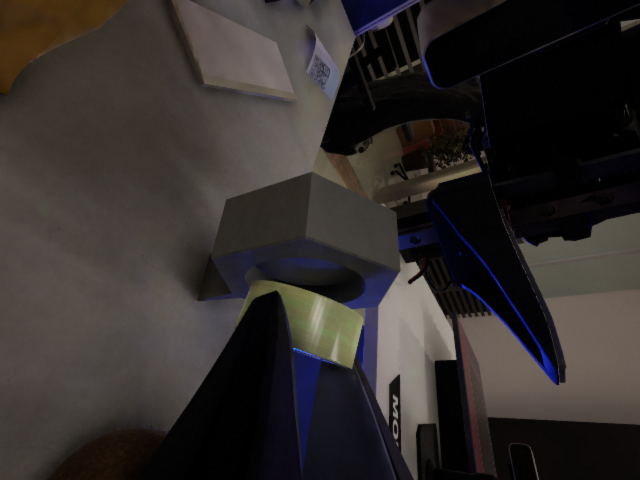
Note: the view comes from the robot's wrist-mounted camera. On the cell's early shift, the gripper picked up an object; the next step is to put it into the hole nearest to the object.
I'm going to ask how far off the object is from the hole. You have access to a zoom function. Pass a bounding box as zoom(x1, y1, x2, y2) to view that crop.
zoom(210, 160, 430, 380)
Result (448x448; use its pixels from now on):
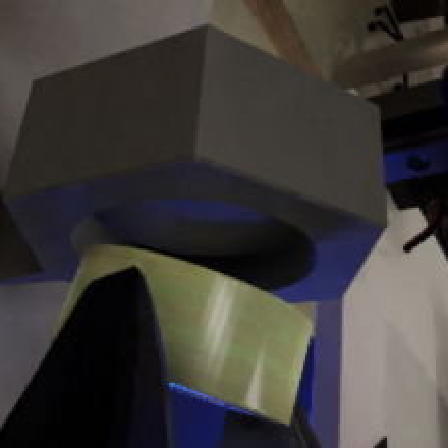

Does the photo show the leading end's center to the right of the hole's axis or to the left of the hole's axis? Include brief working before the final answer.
Leading end at (198, 290), hole at (194, 256)
Gap along the axis ≈ 9.3 mm
Pushed straight in, it lands at (201, 245)
Its miss has a component of 6.1 px right
Scale that way ≈ 4.98 px/mm
Offset = 6.1 / 4.98 = 1.2 mm
Answer: Right

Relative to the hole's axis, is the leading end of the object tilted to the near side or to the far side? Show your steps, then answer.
If it were straight, the object would be seen about 71° from end-on
It's seen about 81° from end-on
Its back end leans 81 - 71 = 10° to the far side, so its leading end points to the near side
Answer: Near side

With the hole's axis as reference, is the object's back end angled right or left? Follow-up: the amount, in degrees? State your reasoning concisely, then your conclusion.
Leading end at (198, 290)
10 mm back along its center line: (180, 342)
If it were straight, that would be at (193, 343)
The difference has a component of 12.9 px left
At about 5.49 px/mm, that's 12.9 / 5.49 = 2.3 mm
Its back end leans asin(2.3 / 10) = 13° that way, so its leading end points right
Answer: 13 degrees left

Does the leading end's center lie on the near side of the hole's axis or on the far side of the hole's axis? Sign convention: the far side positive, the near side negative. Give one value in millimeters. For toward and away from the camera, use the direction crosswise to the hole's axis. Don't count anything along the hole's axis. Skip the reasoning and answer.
-6.3

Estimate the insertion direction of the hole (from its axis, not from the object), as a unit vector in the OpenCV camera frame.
[0.06, -0.86, 0.50]

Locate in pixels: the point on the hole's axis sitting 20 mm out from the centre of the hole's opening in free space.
(185, 355)

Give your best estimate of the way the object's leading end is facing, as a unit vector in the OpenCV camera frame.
[0.30, -0.88, 0.36]

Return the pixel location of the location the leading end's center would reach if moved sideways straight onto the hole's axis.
(190, 300)
